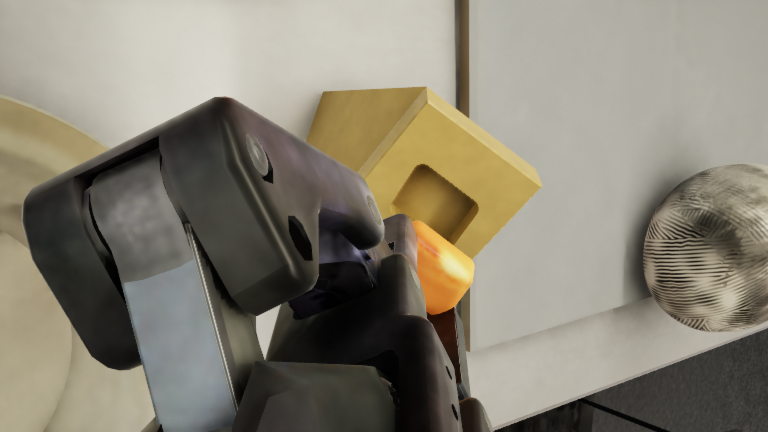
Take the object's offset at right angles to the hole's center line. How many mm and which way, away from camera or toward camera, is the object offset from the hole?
1.1 mm toward the camera.
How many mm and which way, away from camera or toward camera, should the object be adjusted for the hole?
1.1 mm away from the camera.
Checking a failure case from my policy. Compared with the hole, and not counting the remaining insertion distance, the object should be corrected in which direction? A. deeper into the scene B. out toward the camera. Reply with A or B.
A
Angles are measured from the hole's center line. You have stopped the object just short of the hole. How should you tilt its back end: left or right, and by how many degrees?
Right, 4°
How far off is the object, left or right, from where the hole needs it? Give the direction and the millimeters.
2.0 mm left
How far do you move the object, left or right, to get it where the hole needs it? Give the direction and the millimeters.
2.0 mm right
